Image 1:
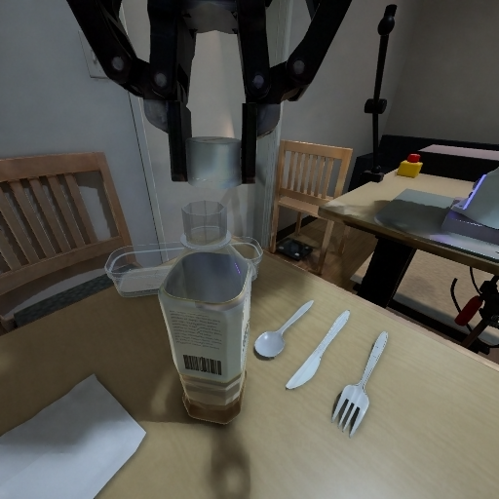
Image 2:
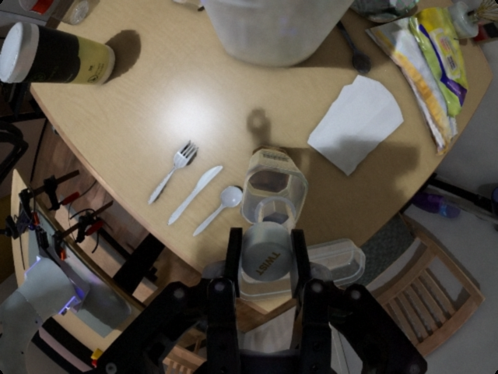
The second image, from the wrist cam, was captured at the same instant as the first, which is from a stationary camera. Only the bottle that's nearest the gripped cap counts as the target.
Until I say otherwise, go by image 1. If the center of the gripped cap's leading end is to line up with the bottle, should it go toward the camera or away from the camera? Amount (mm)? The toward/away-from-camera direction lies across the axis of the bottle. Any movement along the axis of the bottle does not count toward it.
2.2 mm toward
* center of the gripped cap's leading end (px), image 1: [216, 180]
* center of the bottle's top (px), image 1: [204, 207]
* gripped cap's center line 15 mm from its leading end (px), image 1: [215, 152]
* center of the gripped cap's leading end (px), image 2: [266, 243]
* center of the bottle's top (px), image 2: [276, 227]
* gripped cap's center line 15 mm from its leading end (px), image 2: [266, 256]
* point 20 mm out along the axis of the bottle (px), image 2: [278, 243]
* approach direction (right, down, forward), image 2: [0.06, -0.31, 0.95]
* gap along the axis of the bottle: 15.0 mm
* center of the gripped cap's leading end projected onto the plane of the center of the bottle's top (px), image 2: [266, 231]
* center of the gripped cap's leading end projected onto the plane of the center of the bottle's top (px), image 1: [217, 205]
